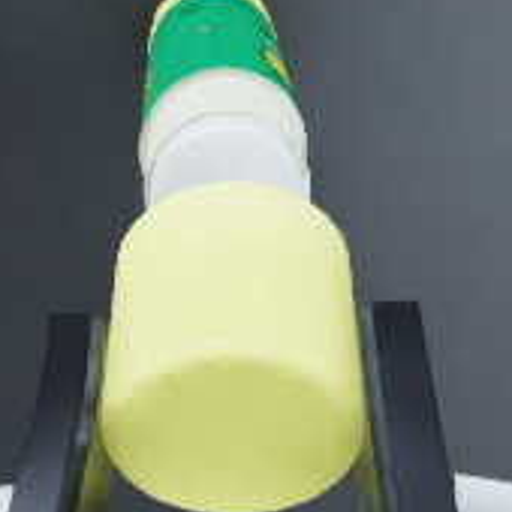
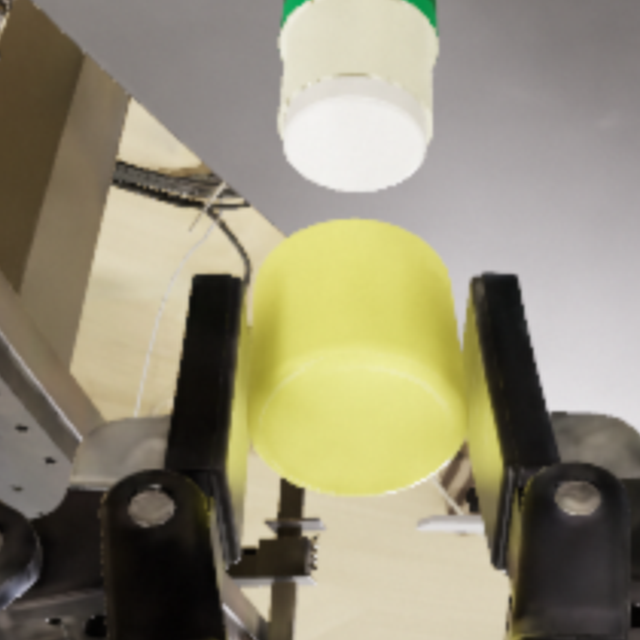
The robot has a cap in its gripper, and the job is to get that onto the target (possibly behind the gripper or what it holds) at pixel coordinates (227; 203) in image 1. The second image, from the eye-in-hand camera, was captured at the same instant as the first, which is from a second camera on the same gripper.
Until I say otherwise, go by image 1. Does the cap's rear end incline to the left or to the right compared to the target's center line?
Left
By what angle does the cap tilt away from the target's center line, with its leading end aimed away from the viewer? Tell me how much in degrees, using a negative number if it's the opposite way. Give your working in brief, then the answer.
If it were straight, the cap would be seen about 25° from end-on
It's seen about 41° from end-on
Its rear end leans 41 - 25 = 16° away from the viewer, so its leading end points toward the viewer
Answer: -16
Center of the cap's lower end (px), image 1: [231, 274]
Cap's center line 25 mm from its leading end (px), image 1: [231, 415]
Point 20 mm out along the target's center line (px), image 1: [232, 254]
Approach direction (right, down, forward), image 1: [0.04, -0.51, 0.86]
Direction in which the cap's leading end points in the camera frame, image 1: [0.07, -0.73, 0.68]
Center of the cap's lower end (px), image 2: [352, 297]
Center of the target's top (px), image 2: [354, 148]
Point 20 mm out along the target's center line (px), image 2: [351, 241]
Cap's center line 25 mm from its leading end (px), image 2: [357, 410]
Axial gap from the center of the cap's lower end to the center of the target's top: 29.9 mm
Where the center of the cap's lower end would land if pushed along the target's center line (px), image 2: [357, 154]
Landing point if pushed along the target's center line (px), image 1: [224, 194]
